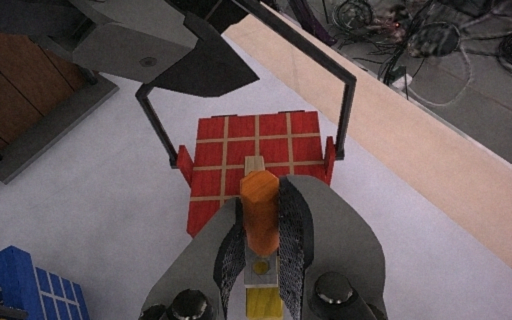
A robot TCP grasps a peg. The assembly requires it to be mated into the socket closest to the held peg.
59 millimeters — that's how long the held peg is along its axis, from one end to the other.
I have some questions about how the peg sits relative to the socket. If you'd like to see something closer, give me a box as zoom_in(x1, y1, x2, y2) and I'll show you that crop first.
zoom_in(220, 200, 320, 300)
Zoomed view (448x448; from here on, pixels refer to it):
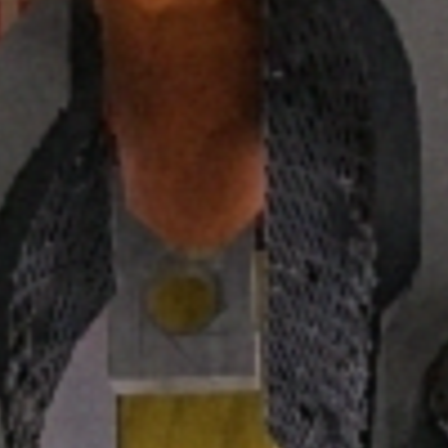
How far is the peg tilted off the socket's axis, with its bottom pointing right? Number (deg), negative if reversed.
-4
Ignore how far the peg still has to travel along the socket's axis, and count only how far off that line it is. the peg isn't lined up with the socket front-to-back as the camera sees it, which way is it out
back, away from the camera
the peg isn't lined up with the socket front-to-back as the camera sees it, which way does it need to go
forward, toward the camera
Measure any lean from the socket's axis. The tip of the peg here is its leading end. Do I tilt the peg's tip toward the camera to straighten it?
No.
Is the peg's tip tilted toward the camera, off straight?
Yes.
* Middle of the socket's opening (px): [181, 294]
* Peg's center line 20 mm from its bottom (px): [194, 161]
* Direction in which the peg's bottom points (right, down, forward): [0.05, 0.61, 0.79]
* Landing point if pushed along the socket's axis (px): [209, 276]
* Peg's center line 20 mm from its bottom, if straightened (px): [184, 181]
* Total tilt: 6°
